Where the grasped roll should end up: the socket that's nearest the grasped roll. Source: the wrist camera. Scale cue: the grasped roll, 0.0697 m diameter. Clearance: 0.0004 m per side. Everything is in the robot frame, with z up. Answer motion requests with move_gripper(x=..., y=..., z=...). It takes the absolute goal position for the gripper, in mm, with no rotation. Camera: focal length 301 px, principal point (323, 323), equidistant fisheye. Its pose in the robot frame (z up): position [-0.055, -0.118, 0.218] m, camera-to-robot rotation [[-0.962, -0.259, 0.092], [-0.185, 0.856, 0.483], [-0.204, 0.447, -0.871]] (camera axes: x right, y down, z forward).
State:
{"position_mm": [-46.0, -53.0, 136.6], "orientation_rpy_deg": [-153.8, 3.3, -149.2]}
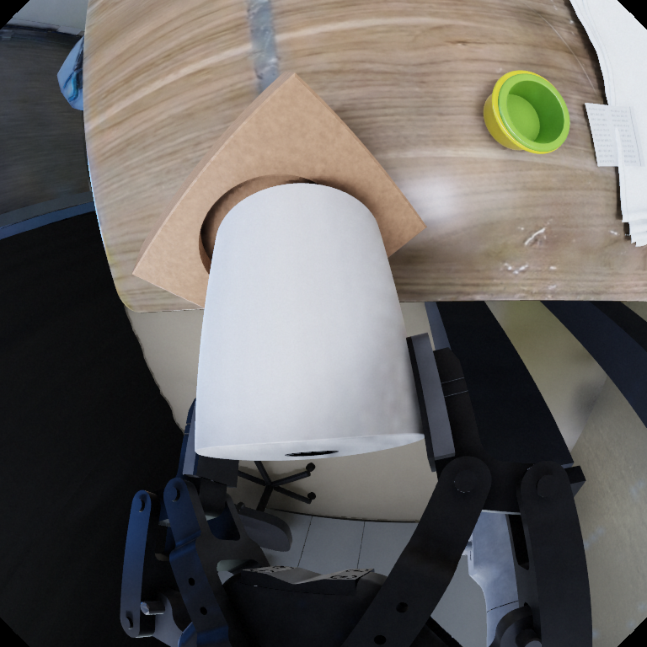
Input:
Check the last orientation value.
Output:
[-153.8, 3.3, -149.2]
